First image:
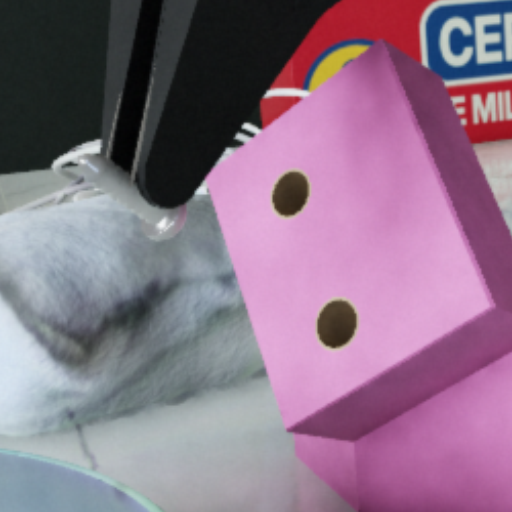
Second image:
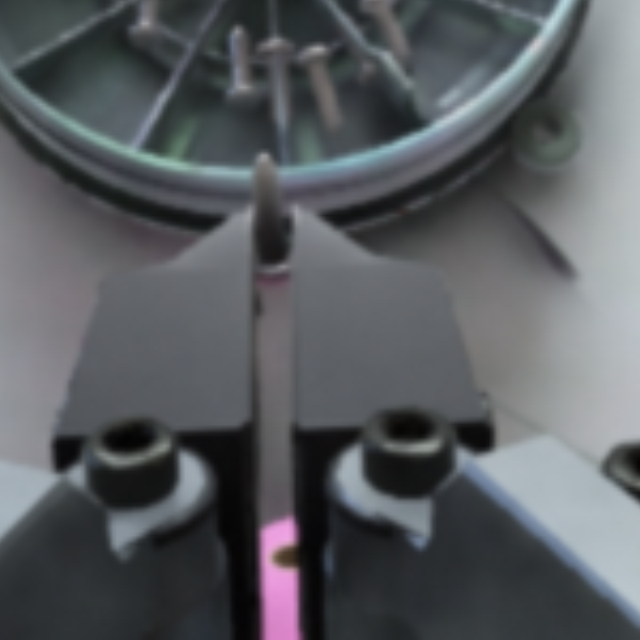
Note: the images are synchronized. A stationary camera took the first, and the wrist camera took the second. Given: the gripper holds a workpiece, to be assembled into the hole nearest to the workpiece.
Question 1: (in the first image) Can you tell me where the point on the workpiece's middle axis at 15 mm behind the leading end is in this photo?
(81, 158)
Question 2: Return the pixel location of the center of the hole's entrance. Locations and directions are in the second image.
(300, 555)
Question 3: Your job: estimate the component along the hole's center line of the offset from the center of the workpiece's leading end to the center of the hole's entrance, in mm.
34.5 mm
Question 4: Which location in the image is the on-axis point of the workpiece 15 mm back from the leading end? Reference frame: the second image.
(263, 156)
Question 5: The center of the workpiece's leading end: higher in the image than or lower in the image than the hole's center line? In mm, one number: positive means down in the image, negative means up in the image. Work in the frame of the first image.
-6.1
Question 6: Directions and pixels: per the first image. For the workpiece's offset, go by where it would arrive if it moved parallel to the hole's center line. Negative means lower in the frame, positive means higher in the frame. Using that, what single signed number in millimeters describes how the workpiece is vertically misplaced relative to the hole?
+6.1 mm
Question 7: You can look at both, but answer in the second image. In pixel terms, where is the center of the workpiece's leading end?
(275, 280)
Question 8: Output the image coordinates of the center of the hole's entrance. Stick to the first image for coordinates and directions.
(336, 323)
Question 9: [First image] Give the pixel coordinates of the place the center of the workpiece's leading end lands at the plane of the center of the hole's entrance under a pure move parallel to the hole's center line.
(345, 280)
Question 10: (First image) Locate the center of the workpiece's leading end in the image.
(171, 221)
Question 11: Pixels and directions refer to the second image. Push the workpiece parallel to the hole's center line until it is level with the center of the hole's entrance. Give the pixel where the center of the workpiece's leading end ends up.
(300, 579)
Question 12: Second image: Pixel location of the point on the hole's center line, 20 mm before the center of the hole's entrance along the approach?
(286, 389)
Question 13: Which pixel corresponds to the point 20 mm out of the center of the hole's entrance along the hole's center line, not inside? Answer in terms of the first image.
(242, 297)
